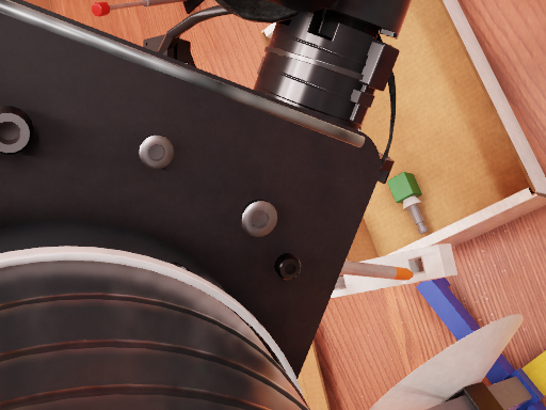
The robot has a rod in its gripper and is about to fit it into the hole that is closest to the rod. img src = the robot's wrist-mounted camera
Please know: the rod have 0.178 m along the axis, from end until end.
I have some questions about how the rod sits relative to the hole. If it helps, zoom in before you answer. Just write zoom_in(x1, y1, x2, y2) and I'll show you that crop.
zoom_in(360, 230, 470, 340)
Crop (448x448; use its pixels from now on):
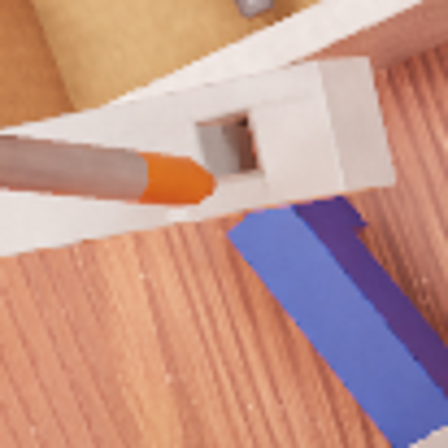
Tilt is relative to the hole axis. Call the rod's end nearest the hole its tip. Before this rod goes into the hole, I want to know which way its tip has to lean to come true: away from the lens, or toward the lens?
Away from the lens
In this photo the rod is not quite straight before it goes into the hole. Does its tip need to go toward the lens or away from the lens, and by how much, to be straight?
Away from the lens, 8°
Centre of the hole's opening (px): (225, 148)
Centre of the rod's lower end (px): (206, 184)
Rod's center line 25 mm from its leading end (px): (61, 168)
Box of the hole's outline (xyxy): [192, 113, 259, 183]
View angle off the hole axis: 25°
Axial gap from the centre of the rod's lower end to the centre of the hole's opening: 4.3 mm
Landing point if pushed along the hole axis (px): (225, 183)
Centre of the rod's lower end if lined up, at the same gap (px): (207, 149)
